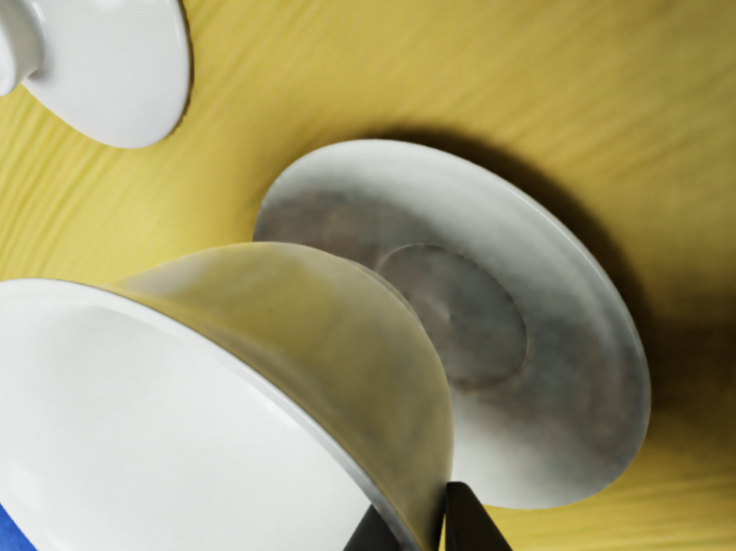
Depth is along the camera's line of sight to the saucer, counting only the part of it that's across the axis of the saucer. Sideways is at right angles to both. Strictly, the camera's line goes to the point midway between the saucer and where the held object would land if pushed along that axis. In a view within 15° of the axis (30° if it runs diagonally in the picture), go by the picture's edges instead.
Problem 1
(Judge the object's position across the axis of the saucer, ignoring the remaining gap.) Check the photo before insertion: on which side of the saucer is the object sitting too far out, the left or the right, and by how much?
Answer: The left, 13.3 mm
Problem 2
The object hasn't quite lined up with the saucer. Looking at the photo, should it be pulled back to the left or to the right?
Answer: It should be pulled back to the right.
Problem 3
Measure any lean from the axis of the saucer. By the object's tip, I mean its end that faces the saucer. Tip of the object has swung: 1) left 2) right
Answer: 1
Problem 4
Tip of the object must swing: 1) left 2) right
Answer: 2
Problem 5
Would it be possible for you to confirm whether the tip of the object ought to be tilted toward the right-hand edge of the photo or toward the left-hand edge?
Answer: It ought to be tilted toward the right-hand edge.
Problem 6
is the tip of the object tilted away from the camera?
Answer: yes
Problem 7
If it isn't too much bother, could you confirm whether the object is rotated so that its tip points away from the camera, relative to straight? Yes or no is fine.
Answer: Yes
